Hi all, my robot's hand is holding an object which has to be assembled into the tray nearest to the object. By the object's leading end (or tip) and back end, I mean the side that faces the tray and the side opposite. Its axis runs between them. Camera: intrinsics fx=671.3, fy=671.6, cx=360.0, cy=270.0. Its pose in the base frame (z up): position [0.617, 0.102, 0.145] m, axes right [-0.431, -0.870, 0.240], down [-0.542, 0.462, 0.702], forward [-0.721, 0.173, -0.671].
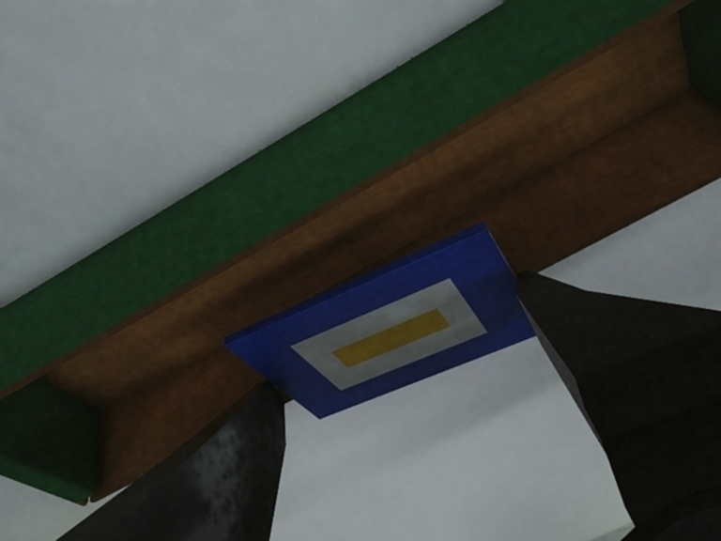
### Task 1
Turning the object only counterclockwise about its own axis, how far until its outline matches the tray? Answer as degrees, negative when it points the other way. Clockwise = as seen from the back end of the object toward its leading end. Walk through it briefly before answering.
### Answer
Across its leading end, its midline runs from (275, 377) to (516, 277)
Matched to the tray, that would run from (273, 376) to (516, 278)
So it's rolled about 1° counterclockwise
Final answer: -1

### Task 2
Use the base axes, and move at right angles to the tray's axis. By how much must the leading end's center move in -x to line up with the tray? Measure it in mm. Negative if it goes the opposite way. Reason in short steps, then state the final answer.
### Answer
Move right ≈ -5.9 mm, along [-0.24, -0.97, 0.00]
Move away from the camera ≈ -10.0 mm, along [-0.97, 0.24, 0.00]
x: -5.9 × -0.24 + -10.0 × -0.97 = 11.1 mm
Final answer: -11.1

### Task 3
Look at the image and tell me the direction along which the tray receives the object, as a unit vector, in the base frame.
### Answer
[0.00, 0.00, -1.00]

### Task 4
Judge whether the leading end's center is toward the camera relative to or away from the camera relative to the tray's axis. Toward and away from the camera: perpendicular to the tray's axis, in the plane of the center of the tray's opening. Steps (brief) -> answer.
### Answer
Leading end at (388, 330), tray at (351, 291)
Gap along the axis ≈ 7.8 mm
Pushed straight in, it lands at (380, 307)
Its miss has a component of 24.6 px away from the camera
Scale that way ≈ 2.45 px/mm
Offset = 24.6 / 2.45 = 10.0 mm
Final answer: away

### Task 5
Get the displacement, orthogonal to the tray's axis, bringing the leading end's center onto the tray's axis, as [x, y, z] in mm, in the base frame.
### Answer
[11.1, 3.3, 0.0]

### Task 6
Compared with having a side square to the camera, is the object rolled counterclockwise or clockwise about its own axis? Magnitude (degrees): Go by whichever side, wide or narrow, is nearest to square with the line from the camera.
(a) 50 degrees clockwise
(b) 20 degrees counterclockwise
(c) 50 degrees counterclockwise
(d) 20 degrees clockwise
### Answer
b

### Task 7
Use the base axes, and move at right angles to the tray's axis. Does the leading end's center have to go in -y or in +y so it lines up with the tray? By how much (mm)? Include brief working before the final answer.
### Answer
Move right ≈ -5.9 mm, along [-0.24, -0.97, 0.00]
Move away from the camera ≈ -10.0 mm, along [-0.97, 0.24, 0.00]
y: -5.9 × -0.97 + -10.0 × 0.24 = 3.3 mm
Final answer: +y, 3.3 mm

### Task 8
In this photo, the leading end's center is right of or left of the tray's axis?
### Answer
right

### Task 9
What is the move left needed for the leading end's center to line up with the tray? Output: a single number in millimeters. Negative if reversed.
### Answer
+5.9

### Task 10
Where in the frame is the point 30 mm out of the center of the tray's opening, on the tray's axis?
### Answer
(382, 388)

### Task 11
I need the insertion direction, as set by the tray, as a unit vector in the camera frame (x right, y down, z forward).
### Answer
[-0.24, -0.70, 0.67]

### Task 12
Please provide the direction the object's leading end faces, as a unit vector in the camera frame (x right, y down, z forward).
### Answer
[-0.11, -0.74, 0.67]

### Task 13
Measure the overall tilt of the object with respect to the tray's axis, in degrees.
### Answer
7 degrees
